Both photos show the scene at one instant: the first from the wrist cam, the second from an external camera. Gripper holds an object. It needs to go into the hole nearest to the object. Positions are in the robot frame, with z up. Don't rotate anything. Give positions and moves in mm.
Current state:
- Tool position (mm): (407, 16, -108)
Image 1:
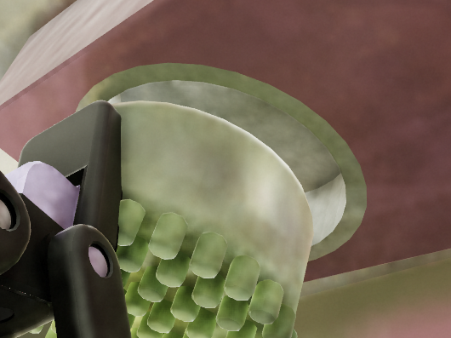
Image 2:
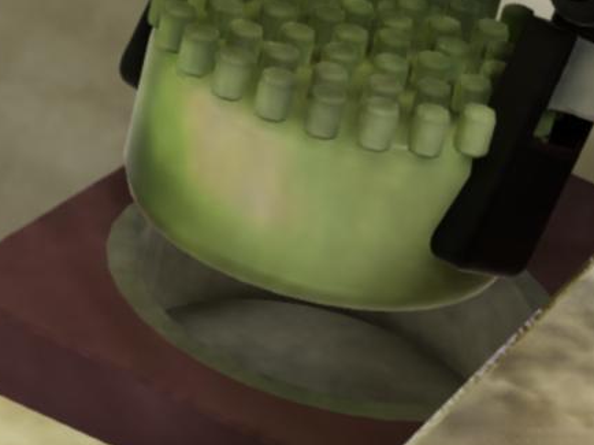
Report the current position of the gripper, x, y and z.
(407, 16, -108)
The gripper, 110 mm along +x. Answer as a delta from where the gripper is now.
(110, 0, 0)
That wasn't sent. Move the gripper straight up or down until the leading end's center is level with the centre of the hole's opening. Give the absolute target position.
(407, 16, -117)
